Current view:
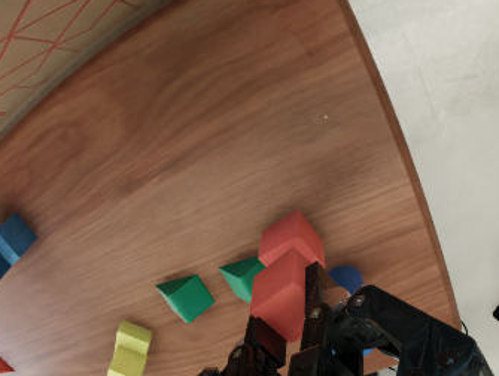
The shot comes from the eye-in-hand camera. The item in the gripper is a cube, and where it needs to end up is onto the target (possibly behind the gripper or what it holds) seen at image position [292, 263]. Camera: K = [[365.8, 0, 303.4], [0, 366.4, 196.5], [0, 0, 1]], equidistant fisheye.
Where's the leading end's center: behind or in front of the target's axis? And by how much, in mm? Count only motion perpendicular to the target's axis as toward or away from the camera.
in front, 7.9 mm
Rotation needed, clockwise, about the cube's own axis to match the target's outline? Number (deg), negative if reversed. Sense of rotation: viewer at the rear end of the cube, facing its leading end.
6
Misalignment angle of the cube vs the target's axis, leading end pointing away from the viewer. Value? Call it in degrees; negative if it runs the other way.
3
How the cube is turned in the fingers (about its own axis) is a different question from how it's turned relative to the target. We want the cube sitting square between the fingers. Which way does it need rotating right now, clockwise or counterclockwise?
It needs rotating clockwise, by 5°.
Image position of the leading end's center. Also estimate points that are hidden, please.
(291, 278)
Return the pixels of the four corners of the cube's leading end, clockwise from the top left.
(253, 276), (293, 245), (330, 279), (290, 307)
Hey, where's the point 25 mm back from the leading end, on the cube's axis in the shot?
(293, 309)
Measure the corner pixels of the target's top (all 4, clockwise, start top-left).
(257, 258), (297, 234), (326, 268), (286, 289)
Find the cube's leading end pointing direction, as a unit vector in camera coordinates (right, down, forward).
[-0.05, -0.42, 0.91]
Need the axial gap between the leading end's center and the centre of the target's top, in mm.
22.3 mm
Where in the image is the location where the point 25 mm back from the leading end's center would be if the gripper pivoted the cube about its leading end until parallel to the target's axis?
(291, 311)
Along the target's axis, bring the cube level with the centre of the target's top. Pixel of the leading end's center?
(292, 253)
